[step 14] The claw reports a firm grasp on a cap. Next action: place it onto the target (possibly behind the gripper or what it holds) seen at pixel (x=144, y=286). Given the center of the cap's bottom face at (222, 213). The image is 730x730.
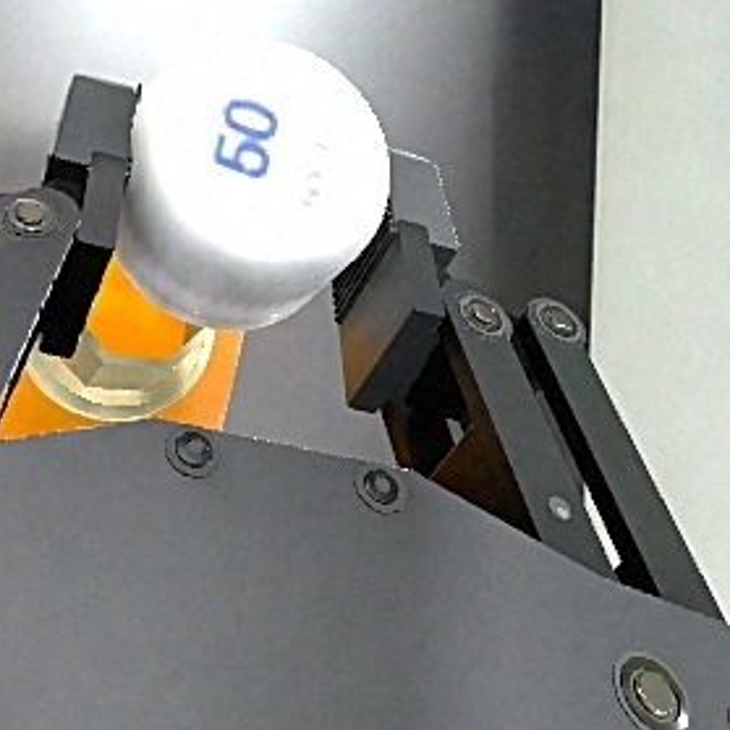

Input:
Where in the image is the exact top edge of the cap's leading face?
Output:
(223, 108)
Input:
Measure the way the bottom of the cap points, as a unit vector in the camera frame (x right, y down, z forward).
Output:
[-0.30, 0.44, 0.85]
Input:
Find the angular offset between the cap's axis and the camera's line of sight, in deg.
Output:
28
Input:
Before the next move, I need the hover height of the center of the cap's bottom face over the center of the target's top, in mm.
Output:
26.2
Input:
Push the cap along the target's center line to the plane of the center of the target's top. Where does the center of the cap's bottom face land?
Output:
(175, 272)
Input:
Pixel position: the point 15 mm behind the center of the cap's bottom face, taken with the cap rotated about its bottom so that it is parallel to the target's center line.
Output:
(257, 169)
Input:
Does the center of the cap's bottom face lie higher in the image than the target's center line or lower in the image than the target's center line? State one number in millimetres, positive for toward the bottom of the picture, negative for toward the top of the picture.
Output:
-2.7
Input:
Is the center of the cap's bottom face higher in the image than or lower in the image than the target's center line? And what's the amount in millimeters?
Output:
2.7 mm higher
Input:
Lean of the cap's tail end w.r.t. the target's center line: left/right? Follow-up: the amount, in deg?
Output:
1 deg left
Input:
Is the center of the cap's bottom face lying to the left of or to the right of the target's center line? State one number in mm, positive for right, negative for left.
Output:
4.8
